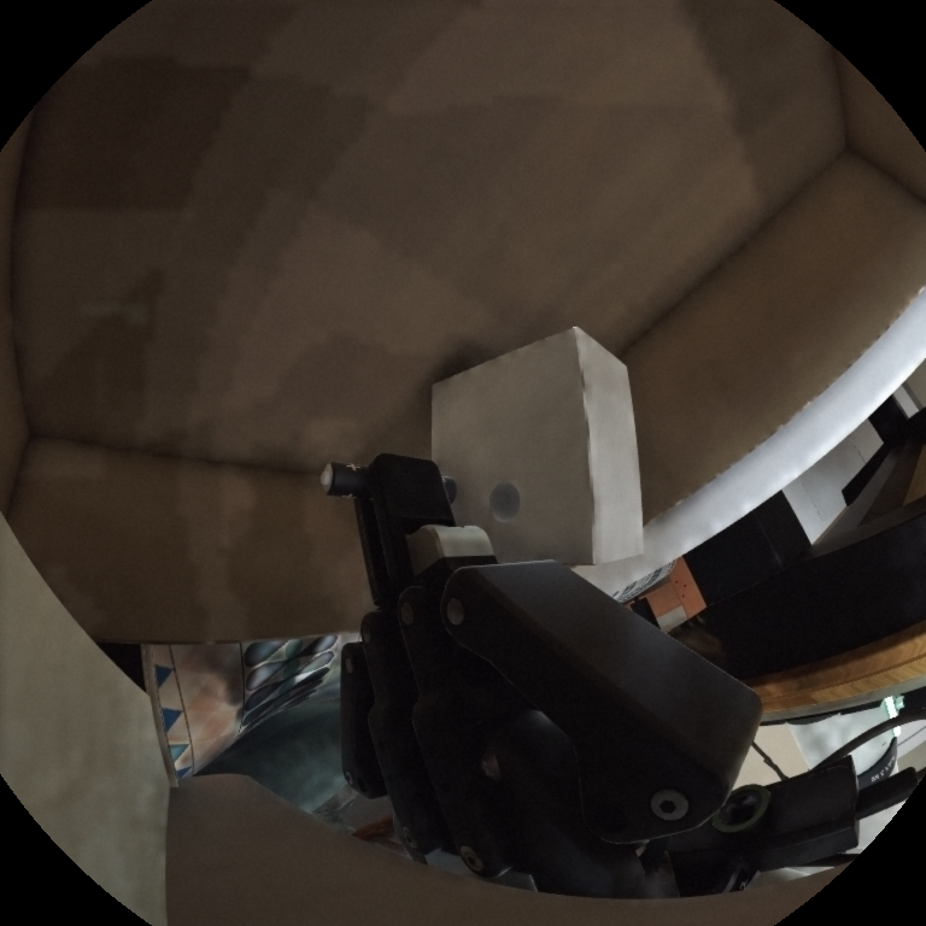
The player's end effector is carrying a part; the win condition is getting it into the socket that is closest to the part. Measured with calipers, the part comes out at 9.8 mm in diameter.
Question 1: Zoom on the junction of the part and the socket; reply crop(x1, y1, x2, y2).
crop(430, 430, 580, 580)
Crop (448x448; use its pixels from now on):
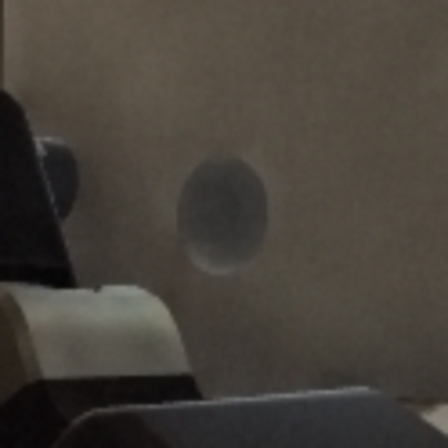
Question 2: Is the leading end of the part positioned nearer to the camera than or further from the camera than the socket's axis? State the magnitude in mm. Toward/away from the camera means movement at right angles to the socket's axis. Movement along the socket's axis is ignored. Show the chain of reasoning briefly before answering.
Leading end at (56, 184), socket at (221, 214)
Gap along the axis ≈ 13.2 mm
Pushed straight in, it lands at (138, 191)
Its miss has a component of 83.7 px further from the camera
Scale that way ≈ 6.46 px/mm
Offset = 83.7 / 6.46 = 13.0 mm
Answer: further, 13.0 mm
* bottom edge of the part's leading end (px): (52, 228)
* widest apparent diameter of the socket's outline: 120 px
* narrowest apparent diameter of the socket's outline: 91 px
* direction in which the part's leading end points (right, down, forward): [0.77, 0.13, 0.62]
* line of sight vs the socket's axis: 40°
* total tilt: 5°
